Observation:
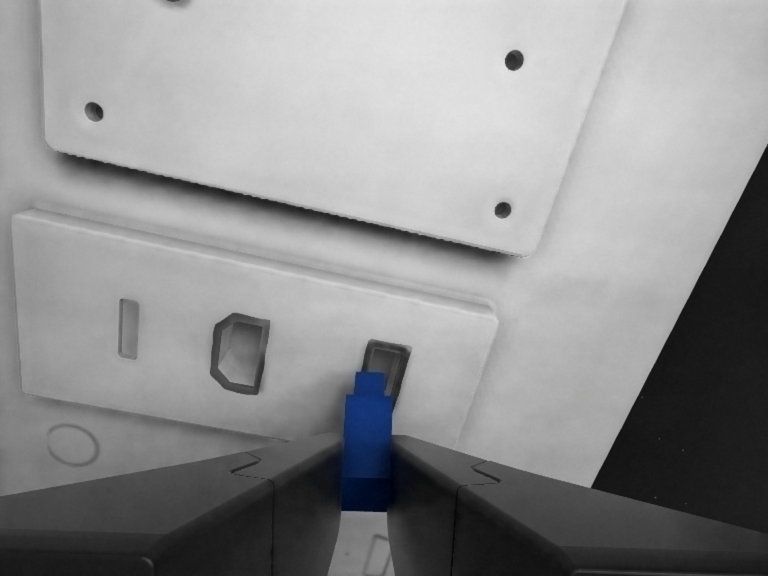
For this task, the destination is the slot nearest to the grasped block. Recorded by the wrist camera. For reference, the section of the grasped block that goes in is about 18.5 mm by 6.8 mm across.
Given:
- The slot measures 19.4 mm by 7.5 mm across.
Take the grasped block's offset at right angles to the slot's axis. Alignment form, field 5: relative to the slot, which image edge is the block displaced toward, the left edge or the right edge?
Left edge
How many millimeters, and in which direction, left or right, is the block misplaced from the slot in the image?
2.8 mm, left
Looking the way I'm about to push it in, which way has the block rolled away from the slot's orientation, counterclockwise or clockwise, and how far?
Counterclockwise, 11°.
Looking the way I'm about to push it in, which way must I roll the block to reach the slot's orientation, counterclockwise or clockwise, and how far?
Clockwise, 11°.
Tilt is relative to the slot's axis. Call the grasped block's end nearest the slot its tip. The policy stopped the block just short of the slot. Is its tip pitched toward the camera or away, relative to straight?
Its tip is pitched toward the camera.
